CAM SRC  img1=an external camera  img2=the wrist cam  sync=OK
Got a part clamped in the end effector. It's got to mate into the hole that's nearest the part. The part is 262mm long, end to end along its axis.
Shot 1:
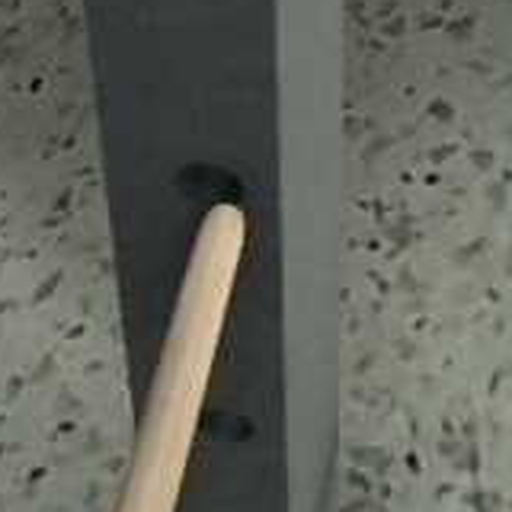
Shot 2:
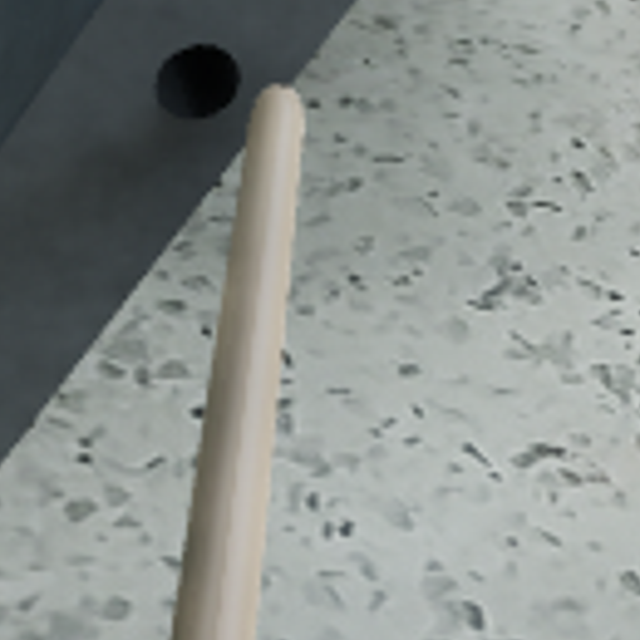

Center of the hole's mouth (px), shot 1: (209, 185)
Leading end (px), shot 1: (229, 206)
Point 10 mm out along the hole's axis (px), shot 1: (182, 283)
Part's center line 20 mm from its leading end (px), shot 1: (160, 450)
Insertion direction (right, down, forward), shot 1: [0.11, -0.67, 0.73]
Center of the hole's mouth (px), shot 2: (197, 82)
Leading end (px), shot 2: (279, 92)
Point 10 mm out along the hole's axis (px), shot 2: (225, 169)
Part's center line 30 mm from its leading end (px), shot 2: (231, 484)
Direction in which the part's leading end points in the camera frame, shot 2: [0.05, -0.84, 0.55]
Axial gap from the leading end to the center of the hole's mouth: 4.7 mm
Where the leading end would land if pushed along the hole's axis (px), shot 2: (265, 53)
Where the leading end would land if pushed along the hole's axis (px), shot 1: (241, 160)
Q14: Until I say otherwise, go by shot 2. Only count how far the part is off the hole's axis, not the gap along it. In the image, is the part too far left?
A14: No
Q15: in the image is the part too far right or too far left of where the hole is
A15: too far right
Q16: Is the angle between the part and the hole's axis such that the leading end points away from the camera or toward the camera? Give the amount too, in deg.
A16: Toward, 12°
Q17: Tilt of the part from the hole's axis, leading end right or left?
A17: Right
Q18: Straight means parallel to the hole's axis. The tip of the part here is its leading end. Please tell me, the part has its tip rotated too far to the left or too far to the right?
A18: Too far to the right.
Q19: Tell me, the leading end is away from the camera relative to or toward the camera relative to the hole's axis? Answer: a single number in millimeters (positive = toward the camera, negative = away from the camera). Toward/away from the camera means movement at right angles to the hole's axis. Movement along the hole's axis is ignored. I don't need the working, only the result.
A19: 0.5
